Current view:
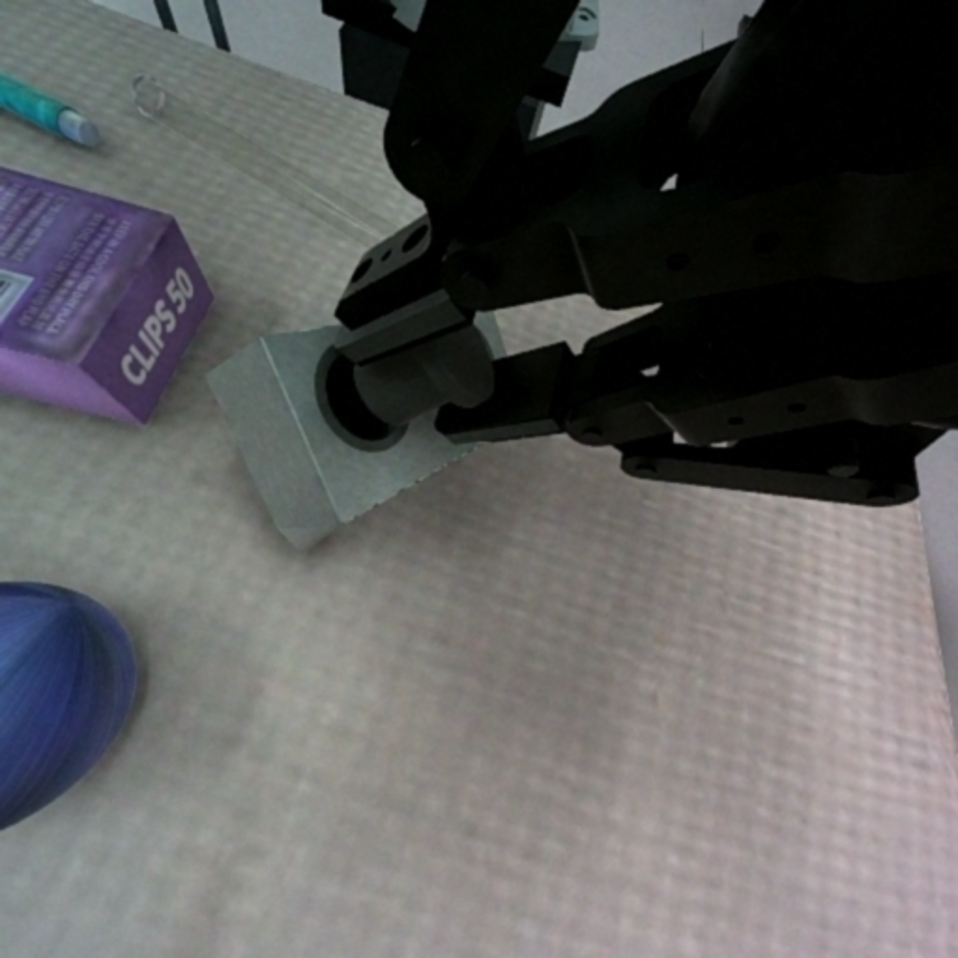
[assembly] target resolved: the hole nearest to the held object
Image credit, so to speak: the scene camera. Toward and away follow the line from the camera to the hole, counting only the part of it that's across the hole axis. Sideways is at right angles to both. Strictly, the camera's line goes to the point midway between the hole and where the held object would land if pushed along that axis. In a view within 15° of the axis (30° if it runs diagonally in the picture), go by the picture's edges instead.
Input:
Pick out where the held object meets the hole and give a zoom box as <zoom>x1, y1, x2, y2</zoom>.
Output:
<zoom>280, 280, 490, 490</zoom>
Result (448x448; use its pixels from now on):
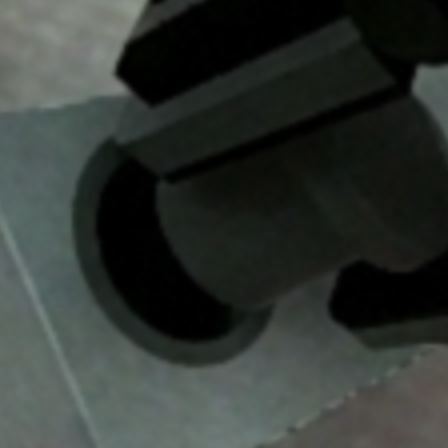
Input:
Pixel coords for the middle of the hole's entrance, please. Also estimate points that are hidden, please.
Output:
(186, 245)
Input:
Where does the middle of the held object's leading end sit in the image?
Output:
(216, 237)
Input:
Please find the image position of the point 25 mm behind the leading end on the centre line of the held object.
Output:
(369, 142)
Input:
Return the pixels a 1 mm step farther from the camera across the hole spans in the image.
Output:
6.0
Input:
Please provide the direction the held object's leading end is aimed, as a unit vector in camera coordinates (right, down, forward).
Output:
[-0.81, 0.35, 0.47]
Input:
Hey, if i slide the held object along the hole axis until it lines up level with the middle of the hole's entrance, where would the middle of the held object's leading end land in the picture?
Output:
(187, 247)
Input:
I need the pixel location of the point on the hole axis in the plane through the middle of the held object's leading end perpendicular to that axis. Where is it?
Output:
(215, 234)
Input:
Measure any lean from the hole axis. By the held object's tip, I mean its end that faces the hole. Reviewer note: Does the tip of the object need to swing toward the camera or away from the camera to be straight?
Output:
The tip needs to swing 15.5° away from the camera.
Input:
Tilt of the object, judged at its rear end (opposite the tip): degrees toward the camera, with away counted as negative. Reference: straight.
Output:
-15.5°
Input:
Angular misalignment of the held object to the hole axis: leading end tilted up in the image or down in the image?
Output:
down
